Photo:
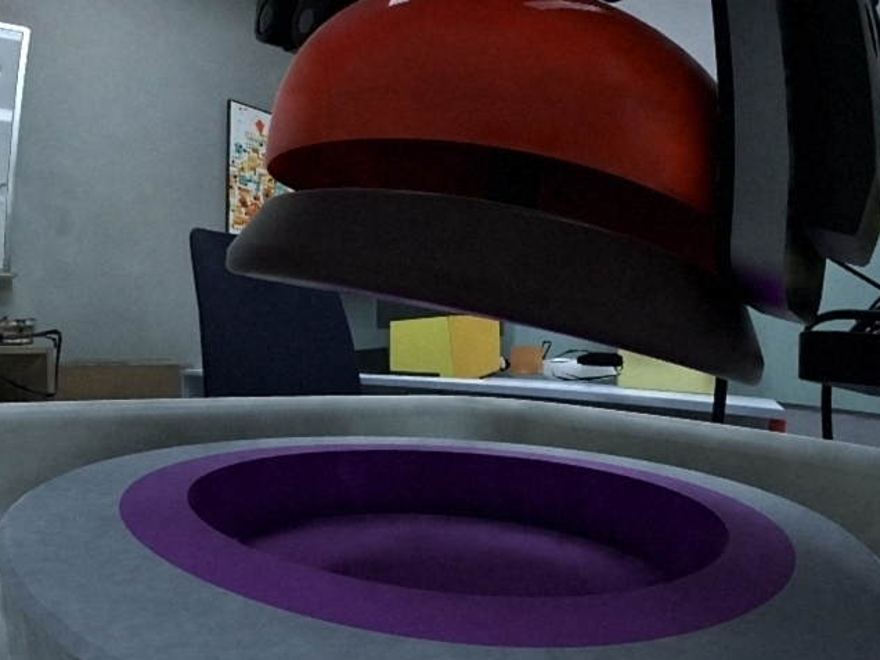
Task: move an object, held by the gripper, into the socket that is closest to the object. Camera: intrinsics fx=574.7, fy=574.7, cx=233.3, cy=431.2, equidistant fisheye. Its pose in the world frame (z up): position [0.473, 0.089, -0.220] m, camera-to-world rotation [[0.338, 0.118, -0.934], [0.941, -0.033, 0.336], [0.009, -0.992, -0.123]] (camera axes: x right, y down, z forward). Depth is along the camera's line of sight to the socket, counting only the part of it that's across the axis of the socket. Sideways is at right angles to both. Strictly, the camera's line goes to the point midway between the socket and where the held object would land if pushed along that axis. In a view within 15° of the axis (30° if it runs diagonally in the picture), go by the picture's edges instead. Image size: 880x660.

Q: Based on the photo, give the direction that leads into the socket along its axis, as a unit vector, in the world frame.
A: [0.00, 0.00, -1.00]
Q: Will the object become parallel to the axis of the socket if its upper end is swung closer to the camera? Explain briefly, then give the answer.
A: If it were straight, the object would be seen about 94° from end-on
It's seen about 90° from end-on
Its upper end leans 94 - 90 = 4° closer to the camera, so its leading end points farther from the camera
=> No
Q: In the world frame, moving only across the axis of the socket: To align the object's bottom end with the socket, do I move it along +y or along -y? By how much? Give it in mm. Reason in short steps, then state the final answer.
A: Move right ≈ -3.4 mm, along [0.69, 0.72, 0.00]
Move farther from the camera ≈ -0.2 mm, along [-0.72, 0.69, 0.00]
y: -3.4 × 0.72 + -0.2 × 0.69 = -2.6 mm
=> -y, 2.6 mm
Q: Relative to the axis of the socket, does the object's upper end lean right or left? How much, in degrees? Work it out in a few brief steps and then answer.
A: Leading end at (489, 322)
30 mm back along its center line: (518, 108)
If it were straight, that would be at (479, 111)
The difference has a component of 38.4 px right
At about 7.12 px/mm, that's 38.4 / 7.12 = 5.4 mm
Its upper end leans asin(5.4 / 30) = 10° that way, so its leading end points left
=> Right, 10°
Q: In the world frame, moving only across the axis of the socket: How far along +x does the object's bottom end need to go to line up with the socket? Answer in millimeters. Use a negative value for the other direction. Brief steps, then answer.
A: Move right ≈ -3.4 mm, along [0.69, 0.72, 0.00]
Move farther from the camera ≈ -0.2 mm, along [-0.72, 0.69, 0.00]
x: -3.4 × 0.69 + -0.2 × -0.72 = -2.2 mm
=> -2.2
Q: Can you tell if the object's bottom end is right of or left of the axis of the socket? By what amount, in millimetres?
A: Right, 3.4 mm
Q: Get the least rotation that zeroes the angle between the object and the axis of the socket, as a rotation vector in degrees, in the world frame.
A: [4, -11, 0]
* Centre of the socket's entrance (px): (457, 491)
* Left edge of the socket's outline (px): (211, 470)
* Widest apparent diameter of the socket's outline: 543 px
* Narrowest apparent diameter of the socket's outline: 141 px
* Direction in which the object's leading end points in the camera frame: [-0.14, 0.95, 0.27]
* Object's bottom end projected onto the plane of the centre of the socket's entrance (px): (481, 492)
